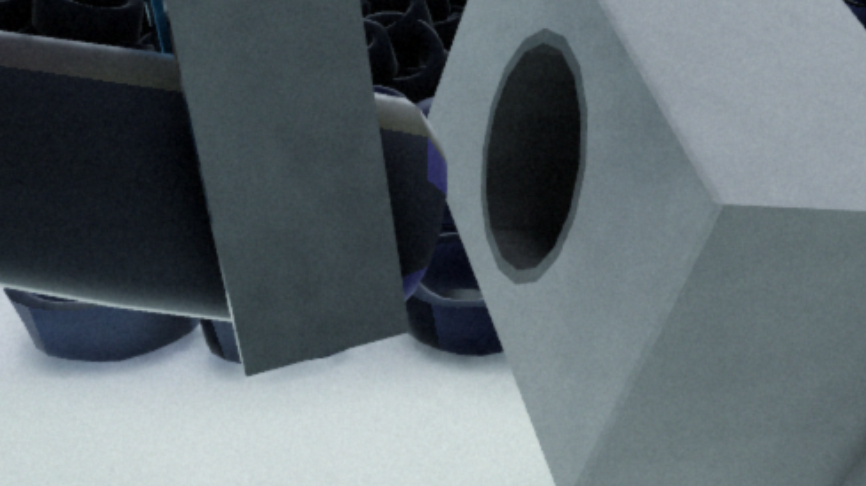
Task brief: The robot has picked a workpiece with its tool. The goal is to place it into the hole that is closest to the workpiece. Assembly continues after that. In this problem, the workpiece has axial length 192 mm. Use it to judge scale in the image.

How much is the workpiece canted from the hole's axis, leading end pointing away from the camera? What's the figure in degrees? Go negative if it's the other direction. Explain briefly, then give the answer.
If it were straight, the workpiece would be seen about 70° from end-on
It's seen about 68° from end-on
Its rear end leans 70 - 68 = 2° closer to the camera, so its leading end points farther from the camera
So: +2
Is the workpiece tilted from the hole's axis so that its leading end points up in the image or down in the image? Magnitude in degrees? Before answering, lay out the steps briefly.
Leading end at (411, 220)
30 mm back along its center line: (148, 176)
If it were straight, that would be at (141, 210)
The difference has a component of 34.3 px up in the image
At about 9.49 px/mm, that's 34.3 / 9.49 = 3.6 mm
Its rear end leans asin(3.6 / 30) = 7° that way, so its leading end points down in the image
So: down, 7°
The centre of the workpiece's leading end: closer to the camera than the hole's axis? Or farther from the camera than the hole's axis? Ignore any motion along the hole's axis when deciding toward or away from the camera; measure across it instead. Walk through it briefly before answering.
Leading end at (411, 220), hole at (530, 157)
Gap along the axis ≈ 21.8 mm
Pushed straight in, it lands at (579, 226)
Its miss has a component of 52.8 px closer to the camera
Scale that way ≈ 3.39 px/mm
Offset = 52.8 / 3.39 = 15.6 mm
So: closer
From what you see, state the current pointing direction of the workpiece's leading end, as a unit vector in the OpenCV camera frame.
[0.84, 0.18, 0.52]
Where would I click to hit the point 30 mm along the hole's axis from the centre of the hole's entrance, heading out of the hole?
(308, 143)
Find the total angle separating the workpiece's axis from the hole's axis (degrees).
7°
